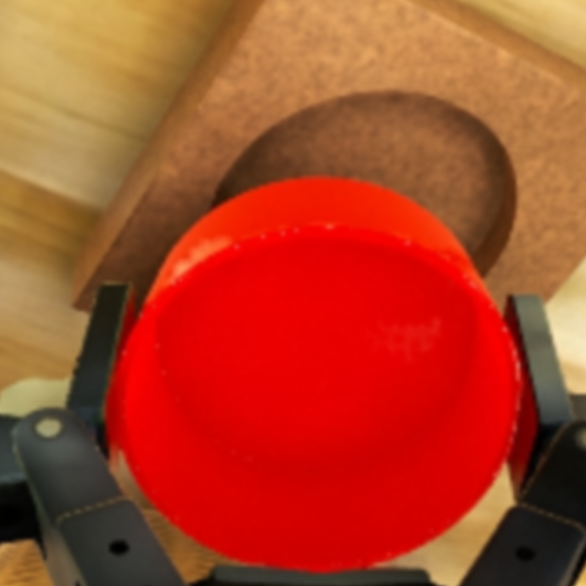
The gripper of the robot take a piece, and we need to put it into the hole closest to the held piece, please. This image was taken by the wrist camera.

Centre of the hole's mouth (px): [365, 228]
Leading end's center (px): [316, 334]
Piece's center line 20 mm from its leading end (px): [317, 378]
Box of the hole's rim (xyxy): [206, 90, 516, 342]
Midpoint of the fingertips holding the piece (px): [319, 310]
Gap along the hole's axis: 30 mm
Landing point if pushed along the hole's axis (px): [298, 247]

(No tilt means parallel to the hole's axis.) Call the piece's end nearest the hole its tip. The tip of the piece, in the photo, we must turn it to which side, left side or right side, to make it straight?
left

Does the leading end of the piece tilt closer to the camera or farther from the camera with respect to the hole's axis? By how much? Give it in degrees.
20° farther

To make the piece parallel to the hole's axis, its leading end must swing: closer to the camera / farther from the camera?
Closer
